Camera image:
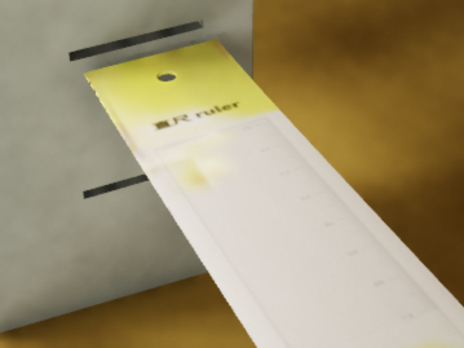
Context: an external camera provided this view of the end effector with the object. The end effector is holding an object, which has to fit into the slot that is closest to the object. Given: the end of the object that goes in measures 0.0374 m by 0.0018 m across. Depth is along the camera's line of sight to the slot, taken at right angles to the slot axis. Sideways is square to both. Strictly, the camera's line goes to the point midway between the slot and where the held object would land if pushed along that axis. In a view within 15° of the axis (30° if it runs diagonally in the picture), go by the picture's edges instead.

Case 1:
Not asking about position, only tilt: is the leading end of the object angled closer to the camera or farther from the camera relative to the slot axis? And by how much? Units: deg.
4 degrees farther
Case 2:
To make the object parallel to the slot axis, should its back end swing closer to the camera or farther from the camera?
farther
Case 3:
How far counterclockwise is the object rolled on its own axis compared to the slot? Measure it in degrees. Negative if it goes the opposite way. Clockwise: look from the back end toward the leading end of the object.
1
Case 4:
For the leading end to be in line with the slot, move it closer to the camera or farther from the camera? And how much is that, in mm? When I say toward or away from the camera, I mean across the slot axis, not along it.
2.9 mm closer
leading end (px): (151, 57)
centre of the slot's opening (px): (137, 39)
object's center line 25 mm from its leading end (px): (186, 101)
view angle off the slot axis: 37 degrees
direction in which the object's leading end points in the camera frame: [-0.34, -0.46, 0.82]
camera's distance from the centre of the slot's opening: 29.1 cm
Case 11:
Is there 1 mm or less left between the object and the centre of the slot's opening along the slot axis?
no
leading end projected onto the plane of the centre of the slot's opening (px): (143, 46)
